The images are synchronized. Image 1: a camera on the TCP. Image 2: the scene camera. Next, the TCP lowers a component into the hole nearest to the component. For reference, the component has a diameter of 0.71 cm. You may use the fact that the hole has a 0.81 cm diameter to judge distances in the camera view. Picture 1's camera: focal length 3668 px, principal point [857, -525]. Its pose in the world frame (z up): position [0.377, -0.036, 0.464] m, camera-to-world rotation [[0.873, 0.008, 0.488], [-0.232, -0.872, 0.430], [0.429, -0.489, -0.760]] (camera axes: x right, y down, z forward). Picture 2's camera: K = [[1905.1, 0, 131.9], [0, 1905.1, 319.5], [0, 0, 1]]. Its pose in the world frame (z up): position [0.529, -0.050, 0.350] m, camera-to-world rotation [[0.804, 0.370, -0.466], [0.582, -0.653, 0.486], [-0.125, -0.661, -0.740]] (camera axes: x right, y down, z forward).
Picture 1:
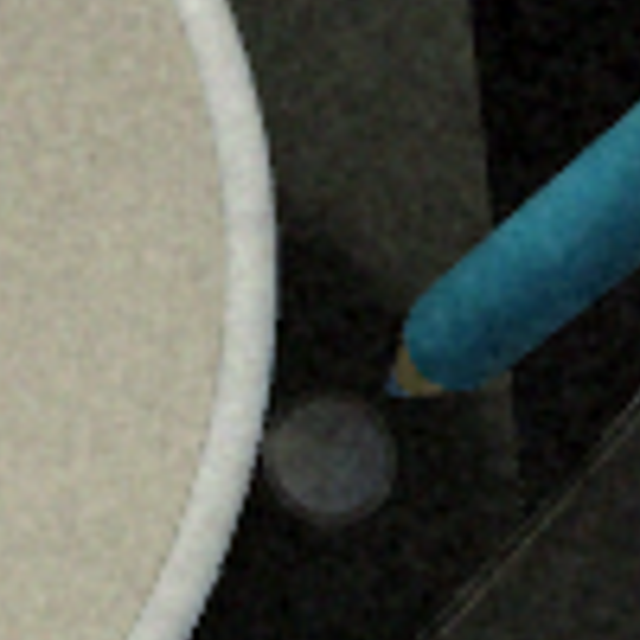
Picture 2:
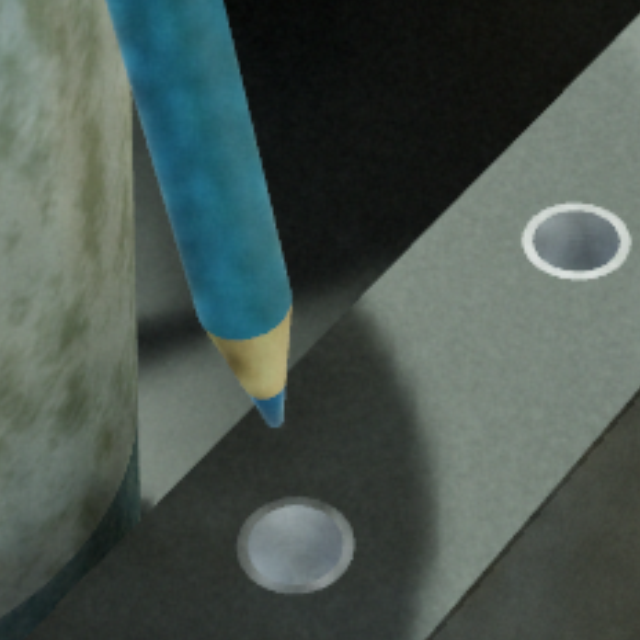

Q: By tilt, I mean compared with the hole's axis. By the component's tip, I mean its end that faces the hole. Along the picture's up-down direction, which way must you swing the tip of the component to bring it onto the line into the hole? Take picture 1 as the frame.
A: Downward

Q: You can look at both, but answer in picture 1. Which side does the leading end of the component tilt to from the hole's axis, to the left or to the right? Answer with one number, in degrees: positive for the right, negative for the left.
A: 3

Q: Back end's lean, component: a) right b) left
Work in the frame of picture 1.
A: b

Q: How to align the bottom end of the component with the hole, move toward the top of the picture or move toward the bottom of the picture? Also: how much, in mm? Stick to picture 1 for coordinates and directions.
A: 0 mm
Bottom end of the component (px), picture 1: [394, 388]
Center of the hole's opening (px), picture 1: [329, 456]
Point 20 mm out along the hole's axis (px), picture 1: [424, 370]
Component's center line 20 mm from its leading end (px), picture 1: [483, 315]
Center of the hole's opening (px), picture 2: [295, 544]
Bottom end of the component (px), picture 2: [275, 423]
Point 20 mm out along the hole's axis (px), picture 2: [279, 395]
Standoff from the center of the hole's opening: 16 mm
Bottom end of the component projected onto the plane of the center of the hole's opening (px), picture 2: [288, 540]
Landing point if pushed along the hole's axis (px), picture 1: [319, 456]

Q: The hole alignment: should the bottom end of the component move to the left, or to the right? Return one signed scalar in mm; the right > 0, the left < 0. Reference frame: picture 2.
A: 1

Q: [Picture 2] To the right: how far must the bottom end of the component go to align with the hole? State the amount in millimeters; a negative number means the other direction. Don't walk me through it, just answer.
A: 1
